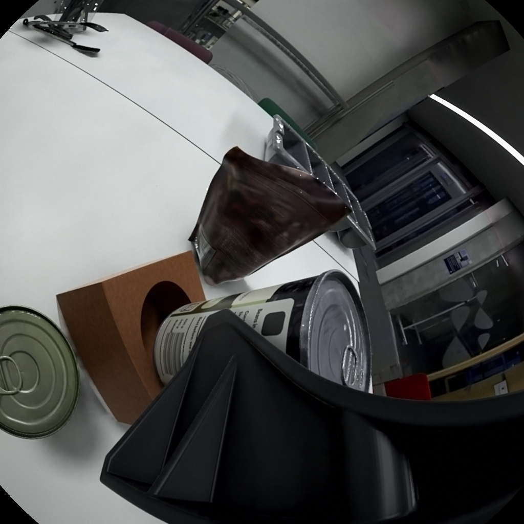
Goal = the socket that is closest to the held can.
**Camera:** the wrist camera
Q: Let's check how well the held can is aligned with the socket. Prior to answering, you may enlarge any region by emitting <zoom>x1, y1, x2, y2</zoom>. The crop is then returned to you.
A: <zoom>110, 234, 400, 524</zoom>
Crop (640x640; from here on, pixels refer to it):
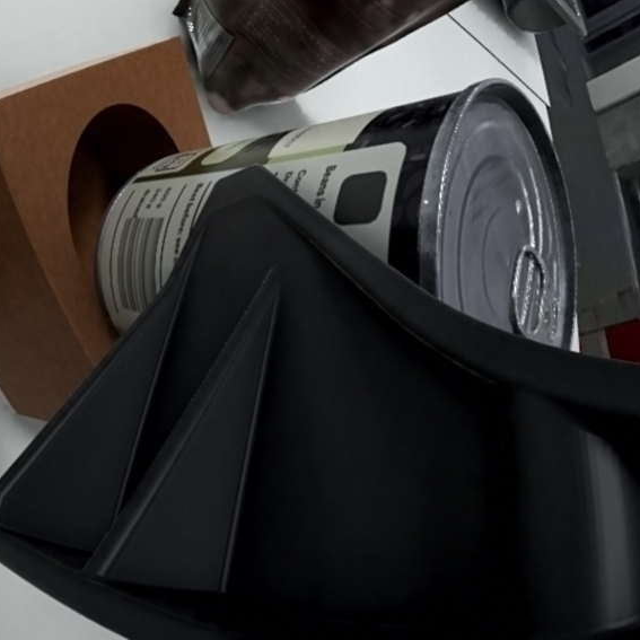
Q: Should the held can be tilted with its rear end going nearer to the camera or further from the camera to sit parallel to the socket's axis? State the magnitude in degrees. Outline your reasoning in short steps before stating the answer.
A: If it were straight, the held can would be seen about 60° from end-on
It's seen about 35° from end-on
Its rear end leans 60 - 35 = 25° nearer to the camera, so its leading end points further from the camera
Final answer: 25 degrees further
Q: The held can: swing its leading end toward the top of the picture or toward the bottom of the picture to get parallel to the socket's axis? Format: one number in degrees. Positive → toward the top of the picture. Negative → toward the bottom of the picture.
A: -3
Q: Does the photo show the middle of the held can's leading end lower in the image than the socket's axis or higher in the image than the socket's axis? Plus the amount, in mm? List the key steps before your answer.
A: Leading end at [195, 266], socket at [142, 212]
Gap along the axis ≈ 17.3 mm
Pushed straight in, it lands at [151, 268]
Its miss has a component of 56.7 px toward the bottom of the picture
Scale that way ≈ 2.96 px/mm
Offset = 56.7 / 2.96 = 19.2 mm
Final answer: 19.2 mm lower
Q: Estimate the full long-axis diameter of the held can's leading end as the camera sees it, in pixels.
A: 218
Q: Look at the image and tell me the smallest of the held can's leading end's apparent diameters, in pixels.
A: 182
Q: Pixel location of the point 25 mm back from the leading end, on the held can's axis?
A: [245, 270]
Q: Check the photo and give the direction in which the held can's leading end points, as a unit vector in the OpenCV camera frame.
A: [-0.77, 0.24, 0.59]
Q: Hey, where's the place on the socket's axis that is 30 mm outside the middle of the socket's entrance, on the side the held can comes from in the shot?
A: [220, 203]
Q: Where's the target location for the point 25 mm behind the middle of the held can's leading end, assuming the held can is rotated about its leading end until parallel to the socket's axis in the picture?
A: [266, 260]
